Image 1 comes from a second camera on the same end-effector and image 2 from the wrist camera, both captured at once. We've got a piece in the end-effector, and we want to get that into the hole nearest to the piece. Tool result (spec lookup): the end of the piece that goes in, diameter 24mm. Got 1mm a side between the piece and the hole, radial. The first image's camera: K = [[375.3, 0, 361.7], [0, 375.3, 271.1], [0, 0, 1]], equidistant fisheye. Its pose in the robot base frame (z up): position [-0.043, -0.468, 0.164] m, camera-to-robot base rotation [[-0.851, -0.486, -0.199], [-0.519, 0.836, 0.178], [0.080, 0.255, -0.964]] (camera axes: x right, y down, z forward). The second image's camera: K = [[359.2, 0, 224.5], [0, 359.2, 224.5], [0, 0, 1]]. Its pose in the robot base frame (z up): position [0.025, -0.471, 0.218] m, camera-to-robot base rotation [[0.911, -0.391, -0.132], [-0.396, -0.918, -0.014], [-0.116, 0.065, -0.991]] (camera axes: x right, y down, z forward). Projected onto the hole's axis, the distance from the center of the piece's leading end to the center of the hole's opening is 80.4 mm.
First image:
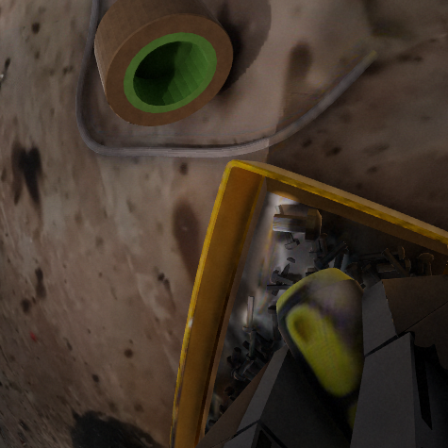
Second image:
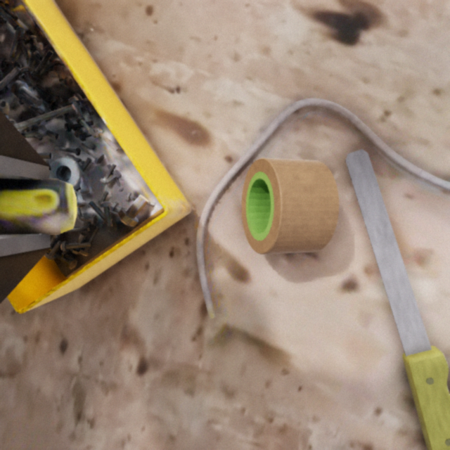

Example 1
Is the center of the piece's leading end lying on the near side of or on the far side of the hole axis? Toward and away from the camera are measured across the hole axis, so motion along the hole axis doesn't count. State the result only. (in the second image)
far side
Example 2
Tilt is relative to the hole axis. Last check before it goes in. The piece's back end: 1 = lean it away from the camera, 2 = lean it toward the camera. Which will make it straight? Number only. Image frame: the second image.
1
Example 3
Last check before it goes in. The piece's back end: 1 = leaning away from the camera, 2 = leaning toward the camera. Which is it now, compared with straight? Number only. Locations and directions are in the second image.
2
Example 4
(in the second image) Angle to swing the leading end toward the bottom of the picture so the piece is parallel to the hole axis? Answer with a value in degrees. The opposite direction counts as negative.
0
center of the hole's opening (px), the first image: [171, 74]
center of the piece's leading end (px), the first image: [305, 284]
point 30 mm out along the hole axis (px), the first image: [200, 132]
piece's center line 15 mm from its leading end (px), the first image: [334, 333]
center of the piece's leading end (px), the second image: [76, 206]
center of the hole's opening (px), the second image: [258, 206]
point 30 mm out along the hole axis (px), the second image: [196, 206]
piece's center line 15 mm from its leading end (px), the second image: [37, 206]
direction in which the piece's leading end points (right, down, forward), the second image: [0.91, -0.02, 0.41]
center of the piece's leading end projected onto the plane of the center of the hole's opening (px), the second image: [247, 206]
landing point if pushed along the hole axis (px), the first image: [193, 94]
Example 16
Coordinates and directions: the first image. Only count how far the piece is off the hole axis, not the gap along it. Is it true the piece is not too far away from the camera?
No
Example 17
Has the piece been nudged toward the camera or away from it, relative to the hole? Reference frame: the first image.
Away from it
